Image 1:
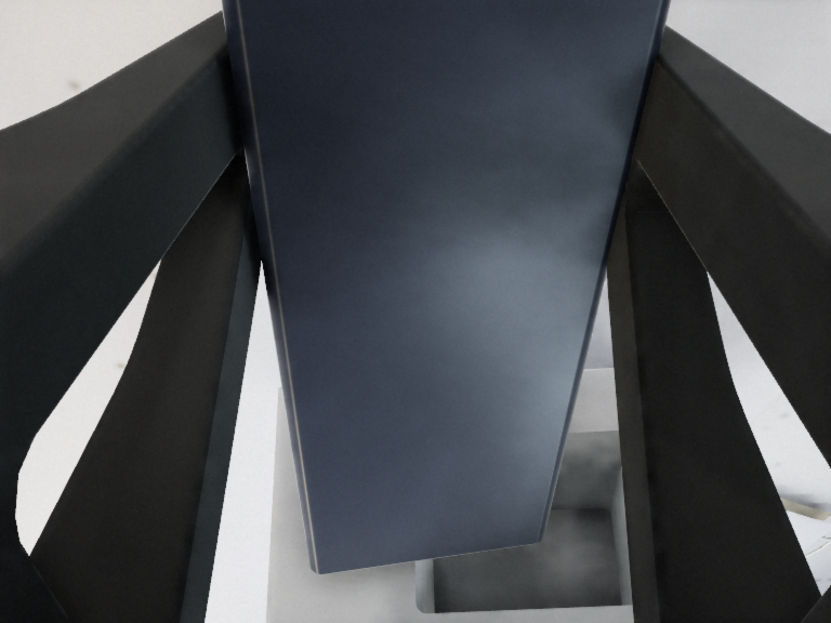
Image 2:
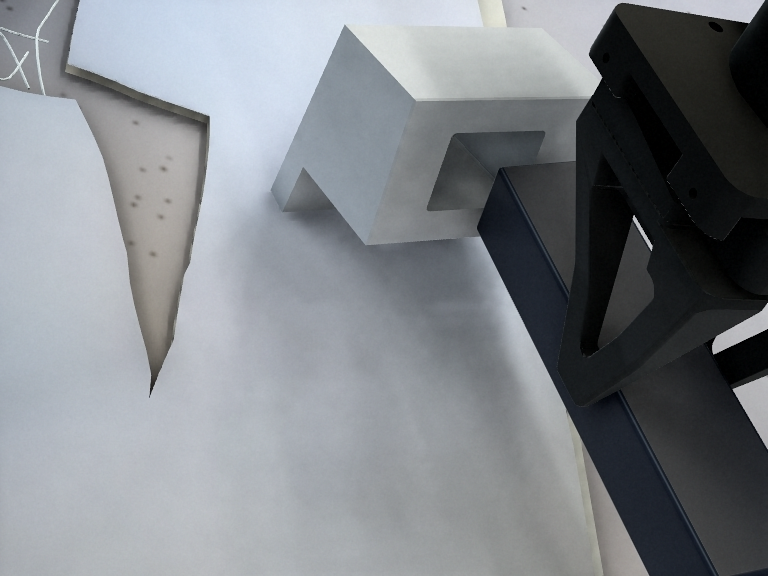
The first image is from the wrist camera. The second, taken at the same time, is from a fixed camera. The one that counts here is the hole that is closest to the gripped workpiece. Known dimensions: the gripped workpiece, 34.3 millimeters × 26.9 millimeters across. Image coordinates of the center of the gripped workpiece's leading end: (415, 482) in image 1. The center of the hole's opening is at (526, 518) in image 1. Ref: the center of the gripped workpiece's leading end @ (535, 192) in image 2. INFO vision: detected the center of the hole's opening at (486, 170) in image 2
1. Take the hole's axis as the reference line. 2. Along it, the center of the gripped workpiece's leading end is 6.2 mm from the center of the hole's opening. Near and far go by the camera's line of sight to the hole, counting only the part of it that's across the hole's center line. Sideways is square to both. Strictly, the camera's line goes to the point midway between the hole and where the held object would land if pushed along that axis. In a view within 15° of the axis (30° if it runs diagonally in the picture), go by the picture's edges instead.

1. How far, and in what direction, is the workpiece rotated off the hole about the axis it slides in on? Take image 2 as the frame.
9 degrees counterclockwise

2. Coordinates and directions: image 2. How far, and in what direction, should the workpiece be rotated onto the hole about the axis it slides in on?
9 degrees clockwise

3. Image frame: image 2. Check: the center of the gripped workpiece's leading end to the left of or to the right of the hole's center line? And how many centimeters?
0.63 cm right

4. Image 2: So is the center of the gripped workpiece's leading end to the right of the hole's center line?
yes

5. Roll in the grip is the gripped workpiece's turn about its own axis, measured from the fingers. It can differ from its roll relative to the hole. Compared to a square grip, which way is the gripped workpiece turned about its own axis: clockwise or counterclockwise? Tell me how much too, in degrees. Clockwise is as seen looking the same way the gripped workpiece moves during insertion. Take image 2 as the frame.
11° counterclockwise

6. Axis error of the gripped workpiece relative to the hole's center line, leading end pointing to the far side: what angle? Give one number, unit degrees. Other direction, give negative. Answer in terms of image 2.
-1

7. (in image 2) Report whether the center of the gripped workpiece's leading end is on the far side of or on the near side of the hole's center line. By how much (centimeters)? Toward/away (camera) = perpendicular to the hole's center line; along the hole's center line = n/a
1.61 cm to the far side

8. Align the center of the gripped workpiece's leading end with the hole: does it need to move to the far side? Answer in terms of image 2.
no

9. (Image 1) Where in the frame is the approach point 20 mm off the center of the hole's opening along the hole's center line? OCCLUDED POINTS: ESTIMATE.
(527, 473)

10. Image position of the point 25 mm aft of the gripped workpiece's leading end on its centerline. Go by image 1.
(417, 386)

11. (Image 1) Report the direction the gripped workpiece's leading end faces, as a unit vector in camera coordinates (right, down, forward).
[-0.01, 0.65, 0.76]

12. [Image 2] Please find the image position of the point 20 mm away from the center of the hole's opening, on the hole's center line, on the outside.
(521, 208)

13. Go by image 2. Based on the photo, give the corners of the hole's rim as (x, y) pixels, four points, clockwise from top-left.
(452, 133), (546, 130), (517, 205), (425, 211)

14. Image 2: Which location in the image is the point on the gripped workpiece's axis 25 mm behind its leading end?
(568, 252)

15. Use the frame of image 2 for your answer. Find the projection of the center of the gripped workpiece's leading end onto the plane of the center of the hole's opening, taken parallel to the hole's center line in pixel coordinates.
(525, 181)

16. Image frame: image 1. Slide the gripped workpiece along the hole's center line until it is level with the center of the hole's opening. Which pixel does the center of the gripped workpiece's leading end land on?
(418, 495)

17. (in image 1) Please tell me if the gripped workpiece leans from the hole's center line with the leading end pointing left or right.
left
